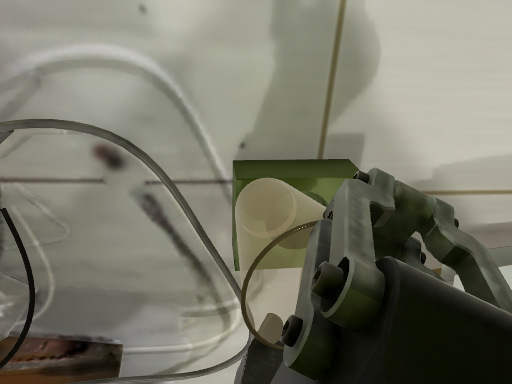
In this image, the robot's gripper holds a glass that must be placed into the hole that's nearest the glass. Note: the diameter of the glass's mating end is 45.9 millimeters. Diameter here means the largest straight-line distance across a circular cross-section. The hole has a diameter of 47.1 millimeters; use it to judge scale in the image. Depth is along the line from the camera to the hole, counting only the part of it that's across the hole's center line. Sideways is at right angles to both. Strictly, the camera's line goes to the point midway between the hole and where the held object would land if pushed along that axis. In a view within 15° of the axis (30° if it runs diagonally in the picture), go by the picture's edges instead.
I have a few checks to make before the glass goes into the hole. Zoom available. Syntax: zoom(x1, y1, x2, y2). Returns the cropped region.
zoom(140, 120, 380, 360)
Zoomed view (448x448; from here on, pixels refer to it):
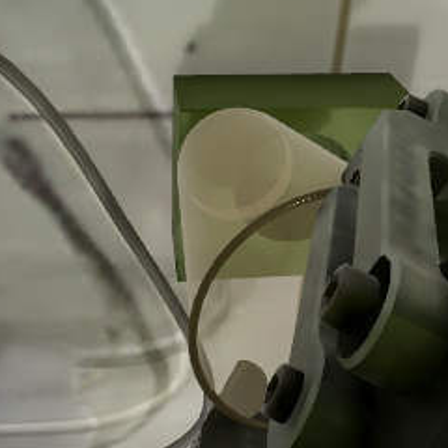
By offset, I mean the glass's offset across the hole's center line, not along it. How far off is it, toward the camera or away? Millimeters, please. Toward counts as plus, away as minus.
+25 mm
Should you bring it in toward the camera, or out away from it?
Out away from it
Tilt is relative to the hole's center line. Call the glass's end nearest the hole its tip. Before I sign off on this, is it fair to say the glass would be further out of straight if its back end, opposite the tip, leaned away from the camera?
No
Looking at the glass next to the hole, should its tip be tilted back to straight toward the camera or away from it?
Its tip should be tilted back toward the camera.
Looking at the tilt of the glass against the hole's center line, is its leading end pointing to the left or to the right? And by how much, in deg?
left, 7°
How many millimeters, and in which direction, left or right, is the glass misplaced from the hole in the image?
18 mm, left
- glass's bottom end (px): (233, 160)
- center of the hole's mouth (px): (296, 189)
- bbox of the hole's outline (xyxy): [235, 132, 357, 241]
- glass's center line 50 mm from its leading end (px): (275, 228)
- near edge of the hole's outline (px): (277, 137)
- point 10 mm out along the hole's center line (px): (303, 203)
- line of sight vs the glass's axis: 27°
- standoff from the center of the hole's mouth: 0.005 m
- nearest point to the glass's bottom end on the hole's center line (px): (300, 196)
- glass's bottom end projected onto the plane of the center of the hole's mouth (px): (231, 153)
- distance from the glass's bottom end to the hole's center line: 0.030 m
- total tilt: 7°
